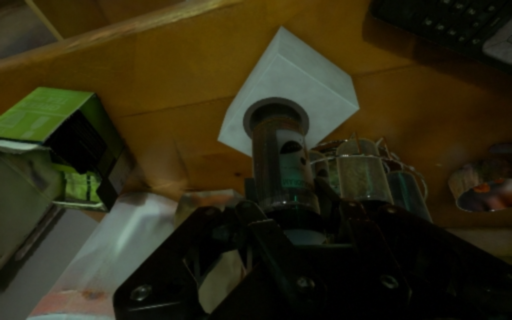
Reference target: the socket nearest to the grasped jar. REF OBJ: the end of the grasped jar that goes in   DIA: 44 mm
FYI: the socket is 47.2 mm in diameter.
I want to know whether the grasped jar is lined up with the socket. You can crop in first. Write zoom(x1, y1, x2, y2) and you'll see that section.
zoom(170, 30, 410, 270)
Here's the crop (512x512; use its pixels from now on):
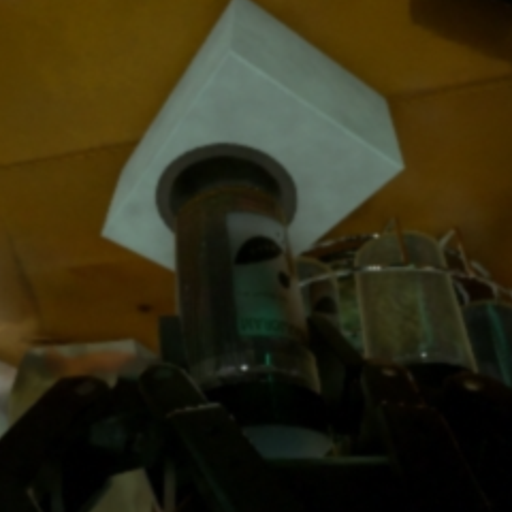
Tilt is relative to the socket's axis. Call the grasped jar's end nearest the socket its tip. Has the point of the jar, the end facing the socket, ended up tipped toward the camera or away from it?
Toward the camera
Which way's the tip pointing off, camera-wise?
Toward the camera.
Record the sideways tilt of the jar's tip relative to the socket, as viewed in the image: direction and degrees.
Left, 9°
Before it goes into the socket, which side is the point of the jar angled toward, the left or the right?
It's angled toward the left.
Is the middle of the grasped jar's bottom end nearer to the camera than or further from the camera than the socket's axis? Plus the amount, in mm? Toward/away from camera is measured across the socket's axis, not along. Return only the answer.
further, 0.2 mm
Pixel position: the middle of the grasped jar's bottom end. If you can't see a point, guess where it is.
[228, 223]
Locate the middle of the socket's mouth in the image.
[225, 204]
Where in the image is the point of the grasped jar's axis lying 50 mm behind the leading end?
[241, 331]
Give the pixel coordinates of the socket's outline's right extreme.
[282, 208]
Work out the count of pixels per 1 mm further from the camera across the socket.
1.9
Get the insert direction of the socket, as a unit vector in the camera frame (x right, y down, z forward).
[0.12, -0.75, 0.65]
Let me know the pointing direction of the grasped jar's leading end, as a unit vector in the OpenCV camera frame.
[-0.03, -0.80, 0.60]
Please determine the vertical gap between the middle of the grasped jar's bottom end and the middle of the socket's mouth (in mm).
11.4 mm
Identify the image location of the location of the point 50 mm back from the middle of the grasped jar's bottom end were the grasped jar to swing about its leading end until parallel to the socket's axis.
[219, 324]
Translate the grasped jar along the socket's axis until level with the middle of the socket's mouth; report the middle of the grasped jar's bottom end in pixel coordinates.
[230, 204]
